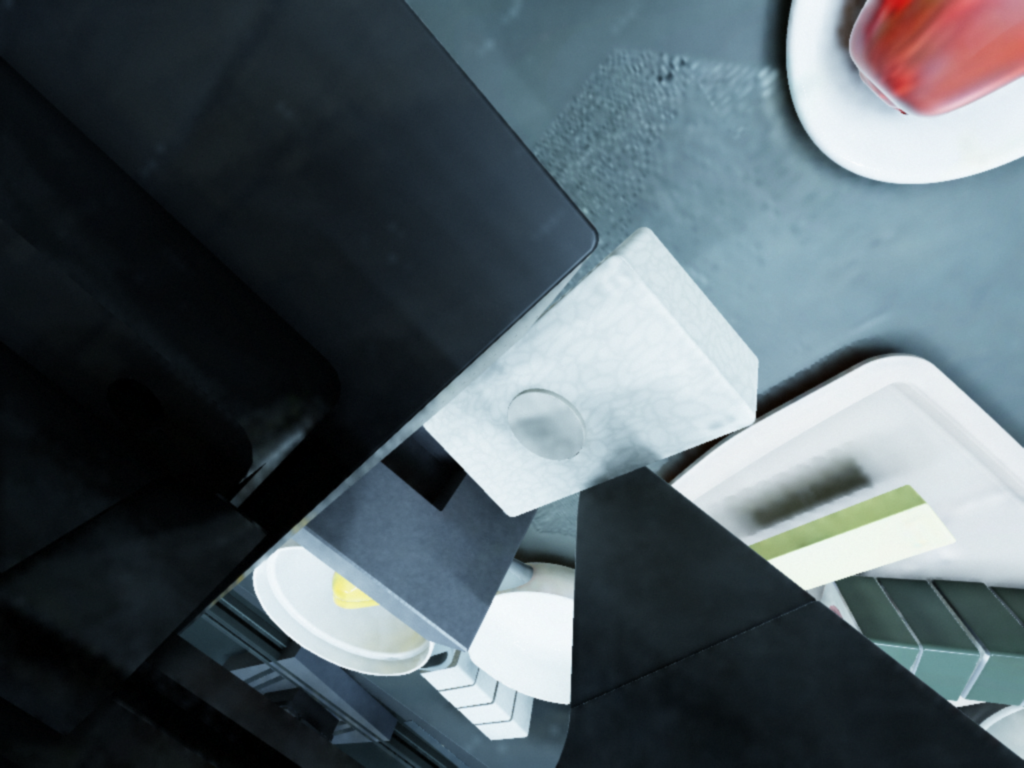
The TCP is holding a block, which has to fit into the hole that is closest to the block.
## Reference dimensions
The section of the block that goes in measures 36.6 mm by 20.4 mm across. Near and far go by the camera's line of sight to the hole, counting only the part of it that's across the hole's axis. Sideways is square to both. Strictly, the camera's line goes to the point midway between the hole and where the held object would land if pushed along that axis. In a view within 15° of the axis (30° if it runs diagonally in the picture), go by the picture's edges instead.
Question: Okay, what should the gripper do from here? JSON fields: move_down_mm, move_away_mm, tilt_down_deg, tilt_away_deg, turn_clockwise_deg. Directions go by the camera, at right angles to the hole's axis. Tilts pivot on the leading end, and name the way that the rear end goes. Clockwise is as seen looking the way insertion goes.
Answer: {"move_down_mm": -9.0, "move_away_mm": -3.4, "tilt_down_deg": 3, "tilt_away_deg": -6, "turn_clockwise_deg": -7}
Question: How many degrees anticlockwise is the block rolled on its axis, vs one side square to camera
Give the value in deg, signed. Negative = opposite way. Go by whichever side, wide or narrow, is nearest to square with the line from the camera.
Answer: 15
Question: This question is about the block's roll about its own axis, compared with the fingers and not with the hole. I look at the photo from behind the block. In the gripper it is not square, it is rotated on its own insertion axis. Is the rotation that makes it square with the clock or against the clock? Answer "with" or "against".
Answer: against
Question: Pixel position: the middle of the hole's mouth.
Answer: (418, 453)
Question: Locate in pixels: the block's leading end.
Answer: (484, 449)
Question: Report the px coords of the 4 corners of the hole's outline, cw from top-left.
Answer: (397, 398), (472, 464), (441, 512), (356, 441)
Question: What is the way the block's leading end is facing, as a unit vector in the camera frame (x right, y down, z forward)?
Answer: [-0.58, 0.45, 0.68]
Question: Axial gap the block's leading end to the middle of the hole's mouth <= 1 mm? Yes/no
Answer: no
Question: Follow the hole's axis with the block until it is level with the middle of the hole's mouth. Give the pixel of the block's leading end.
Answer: (438, 471)
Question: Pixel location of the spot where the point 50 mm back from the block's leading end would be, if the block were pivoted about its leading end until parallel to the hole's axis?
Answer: (606, 389)
